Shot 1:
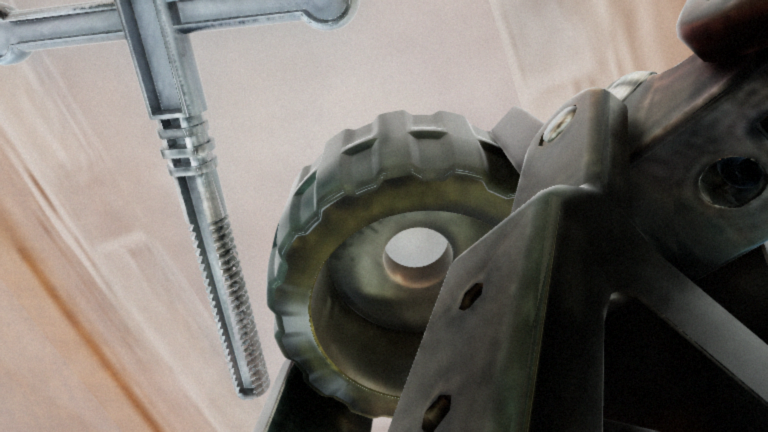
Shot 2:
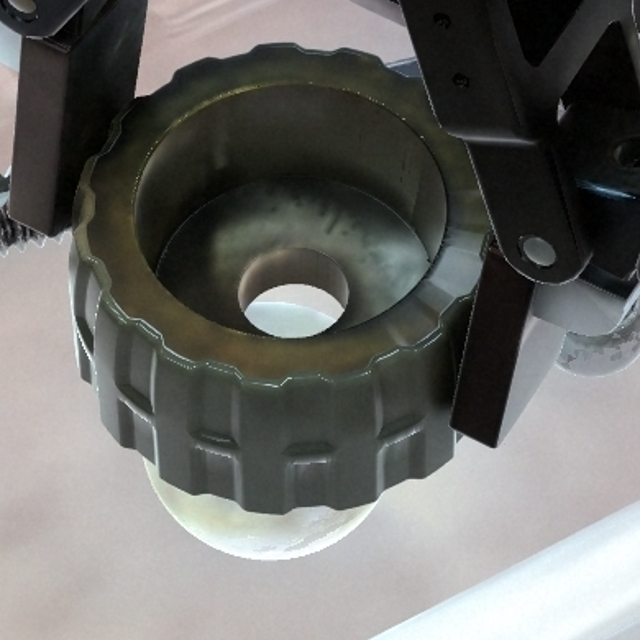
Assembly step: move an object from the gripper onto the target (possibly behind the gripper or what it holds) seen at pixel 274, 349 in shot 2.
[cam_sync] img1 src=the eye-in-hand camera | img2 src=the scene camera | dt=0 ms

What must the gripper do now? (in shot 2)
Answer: Swing the object's rear end 3.0° right and 5.9° away from the camera, pivoting on its leading end. Move the object 3 mm left. Then slide it straight on.
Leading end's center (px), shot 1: (415, 237)
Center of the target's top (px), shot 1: (415, 242)
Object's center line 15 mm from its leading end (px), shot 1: (419, 271)
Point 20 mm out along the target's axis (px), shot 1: (412, 282)
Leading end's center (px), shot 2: (294, 332)
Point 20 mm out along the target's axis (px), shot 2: (279, 255)
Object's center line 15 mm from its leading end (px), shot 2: (292, 270)
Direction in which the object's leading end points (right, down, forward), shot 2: [0.02, 0.54, 0.84]
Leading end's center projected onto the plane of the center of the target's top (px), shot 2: (293, 347)
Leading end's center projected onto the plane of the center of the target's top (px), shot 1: (415, 231)
